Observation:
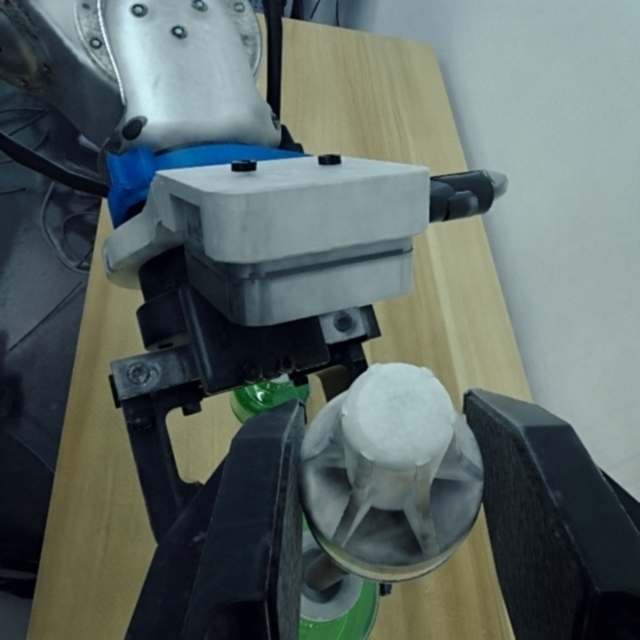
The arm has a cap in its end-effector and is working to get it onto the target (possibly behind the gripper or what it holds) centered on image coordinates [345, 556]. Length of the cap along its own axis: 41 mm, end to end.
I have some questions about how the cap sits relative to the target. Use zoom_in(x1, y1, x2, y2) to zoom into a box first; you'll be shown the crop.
zoom_in(250, 360, 510, 620)
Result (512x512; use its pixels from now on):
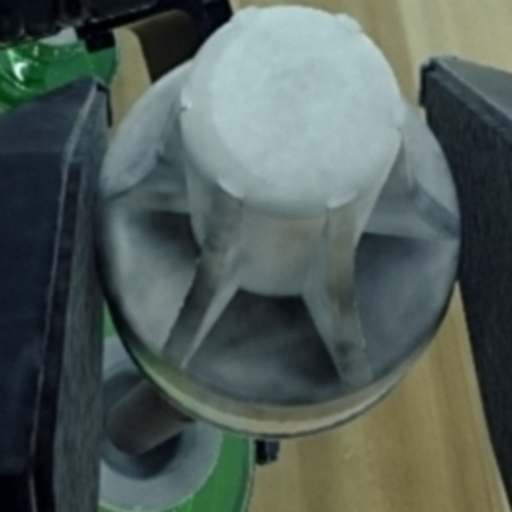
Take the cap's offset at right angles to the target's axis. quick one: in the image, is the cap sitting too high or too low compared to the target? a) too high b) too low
a
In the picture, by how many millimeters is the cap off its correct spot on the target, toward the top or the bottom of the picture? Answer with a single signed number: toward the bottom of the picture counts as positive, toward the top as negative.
-4.6 mm
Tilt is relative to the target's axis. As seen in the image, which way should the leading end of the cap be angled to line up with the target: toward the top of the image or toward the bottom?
bottom
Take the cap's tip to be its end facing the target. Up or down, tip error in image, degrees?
Up 3.6°
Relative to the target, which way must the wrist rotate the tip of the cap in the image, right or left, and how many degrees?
Left, 15.9 degrees
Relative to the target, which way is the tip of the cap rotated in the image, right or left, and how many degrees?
Right, 15.9 degrees
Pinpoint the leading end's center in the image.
(267, 259)
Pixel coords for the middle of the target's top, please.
(187, 386)
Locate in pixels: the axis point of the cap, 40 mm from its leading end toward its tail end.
(291, 105)
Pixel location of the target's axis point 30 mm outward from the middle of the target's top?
(273, 327)
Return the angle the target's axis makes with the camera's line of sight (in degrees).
17.1°
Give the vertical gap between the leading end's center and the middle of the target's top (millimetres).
34.3 mm
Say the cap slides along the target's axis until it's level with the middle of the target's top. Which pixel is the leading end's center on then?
(172, 341)
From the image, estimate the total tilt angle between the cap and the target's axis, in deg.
16.3°
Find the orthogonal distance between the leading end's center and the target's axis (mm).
4.8 mm
